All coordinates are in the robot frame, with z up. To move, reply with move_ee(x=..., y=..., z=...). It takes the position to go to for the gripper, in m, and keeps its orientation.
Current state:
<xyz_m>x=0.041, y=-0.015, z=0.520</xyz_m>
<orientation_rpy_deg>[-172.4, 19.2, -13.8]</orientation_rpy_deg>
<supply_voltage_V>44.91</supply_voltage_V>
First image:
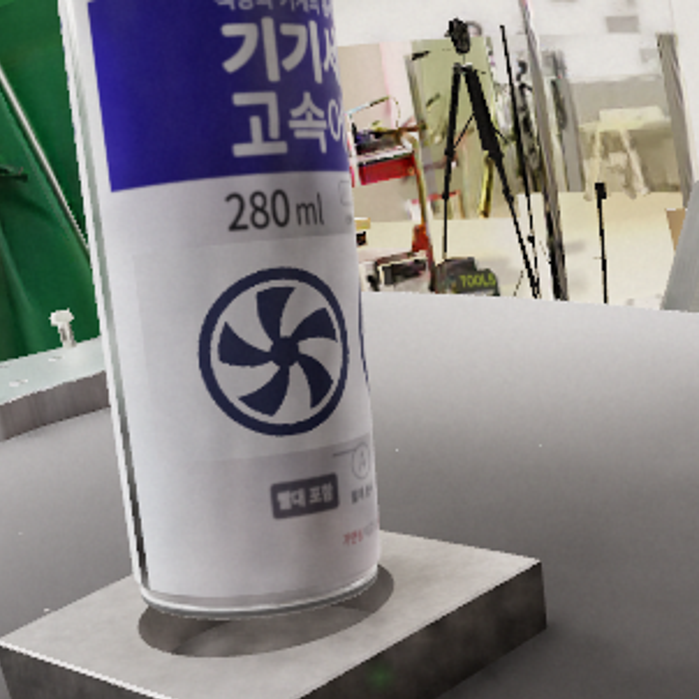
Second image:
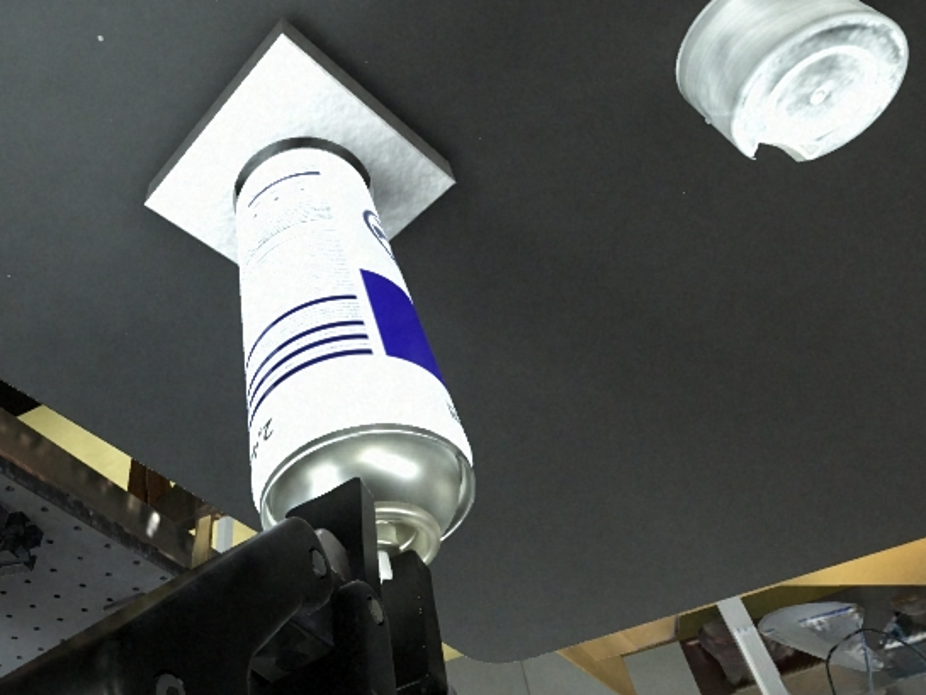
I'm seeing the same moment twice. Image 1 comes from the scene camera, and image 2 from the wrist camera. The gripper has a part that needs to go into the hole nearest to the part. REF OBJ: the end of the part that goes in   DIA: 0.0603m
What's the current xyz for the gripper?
x=0.041, y=-0.015, z=0.520
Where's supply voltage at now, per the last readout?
44.91 V
